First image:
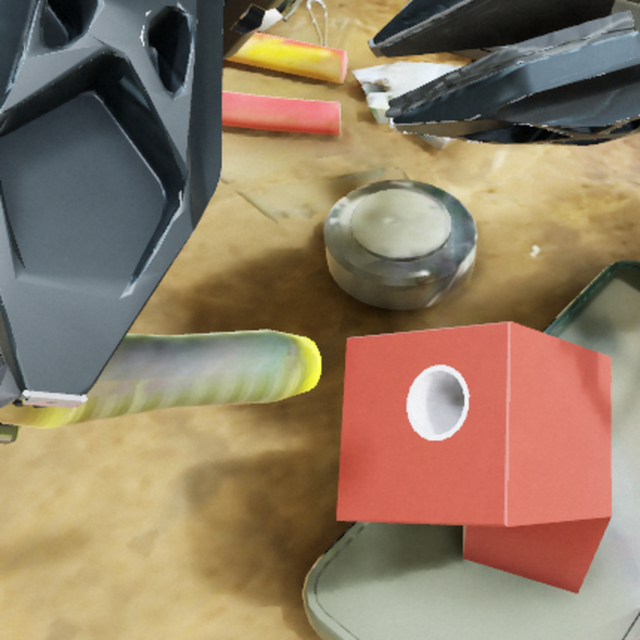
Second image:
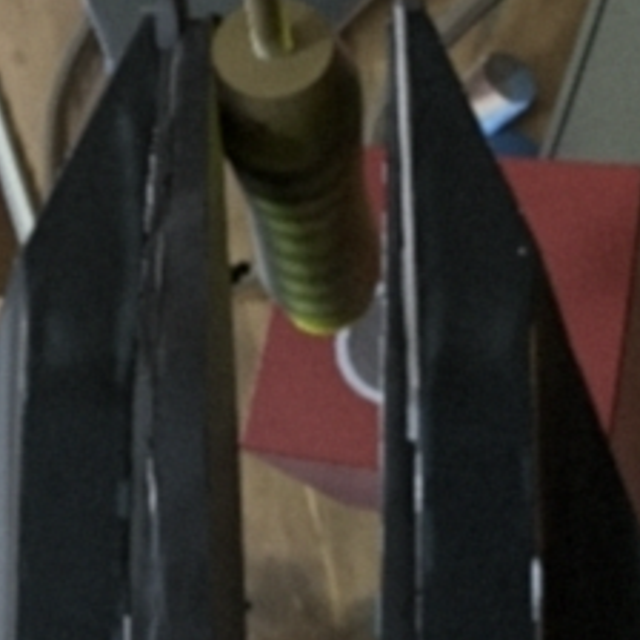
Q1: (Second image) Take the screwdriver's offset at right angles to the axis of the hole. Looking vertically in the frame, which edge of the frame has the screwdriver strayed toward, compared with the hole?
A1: The bottom edge
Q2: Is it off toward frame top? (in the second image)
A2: No
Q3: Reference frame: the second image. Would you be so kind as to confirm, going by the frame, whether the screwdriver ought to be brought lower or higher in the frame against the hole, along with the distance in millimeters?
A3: Higher, 3.1 mm
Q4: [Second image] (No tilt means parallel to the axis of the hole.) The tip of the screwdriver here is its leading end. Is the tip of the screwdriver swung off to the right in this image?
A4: No.
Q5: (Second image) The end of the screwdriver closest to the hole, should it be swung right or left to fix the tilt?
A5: It should be swung right.
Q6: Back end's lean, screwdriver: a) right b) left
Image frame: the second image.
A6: a
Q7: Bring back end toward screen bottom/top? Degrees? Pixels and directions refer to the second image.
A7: Toward screen bottom, 8°
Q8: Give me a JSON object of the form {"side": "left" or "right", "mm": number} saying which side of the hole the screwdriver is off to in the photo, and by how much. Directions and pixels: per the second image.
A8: {"side": "right", "mm": 0.7}
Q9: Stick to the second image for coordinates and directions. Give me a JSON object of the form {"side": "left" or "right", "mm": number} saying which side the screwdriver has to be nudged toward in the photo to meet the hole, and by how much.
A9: {"side": "left", "mm": 0.7}
